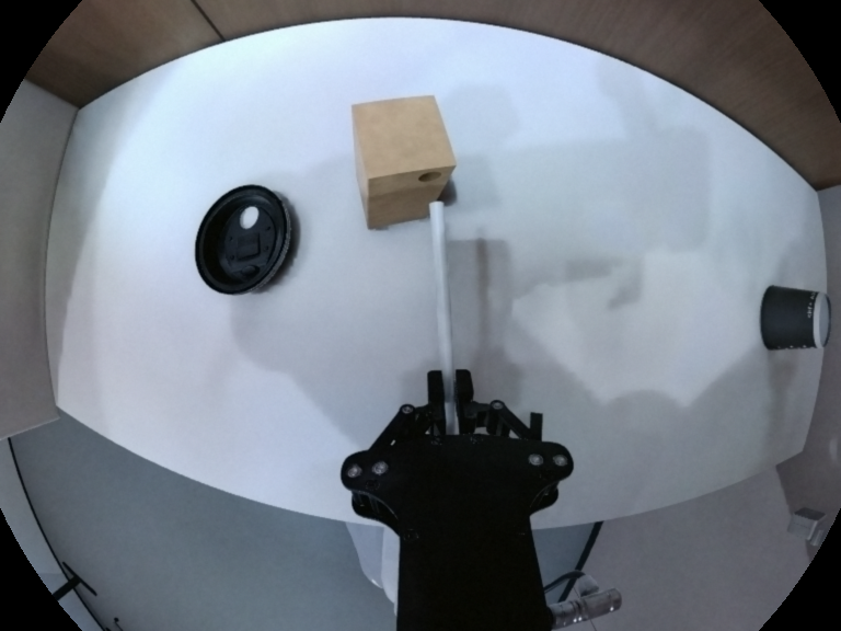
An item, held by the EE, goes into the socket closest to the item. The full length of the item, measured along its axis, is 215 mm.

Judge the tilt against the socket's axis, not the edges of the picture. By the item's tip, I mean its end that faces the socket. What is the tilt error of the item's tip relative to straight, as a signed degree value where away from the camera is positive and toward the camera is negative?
-3°
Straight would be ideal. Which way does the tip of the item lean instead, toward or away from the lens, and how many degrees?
Toward the lens, 3°
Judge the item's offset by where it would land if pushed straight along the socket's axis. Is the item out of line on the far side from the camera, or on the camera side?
On the far side from the camera, 6 mm.
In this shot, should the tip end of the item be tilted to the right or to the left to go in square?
It should be tilted to the left.
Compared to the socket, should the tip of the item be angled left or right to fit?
Left.
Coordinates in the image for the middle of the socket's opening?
(429, 176)
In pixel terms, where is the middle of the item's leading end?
(436, 203)
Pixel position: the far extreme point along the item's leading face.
(437, 205)
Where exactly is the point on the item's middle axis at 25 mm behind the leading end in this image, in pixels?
(439, 249)
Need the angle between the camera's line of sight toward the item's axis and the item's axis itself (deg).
76
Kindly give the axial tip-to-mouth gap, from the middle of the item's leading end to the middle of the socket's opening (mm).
13
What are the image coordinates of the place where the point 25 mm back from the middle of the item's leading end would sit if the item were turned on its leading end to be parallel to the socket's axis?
(448, 247)
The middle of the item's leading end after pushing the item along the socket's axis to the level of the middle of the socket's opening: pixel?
(430, 181)
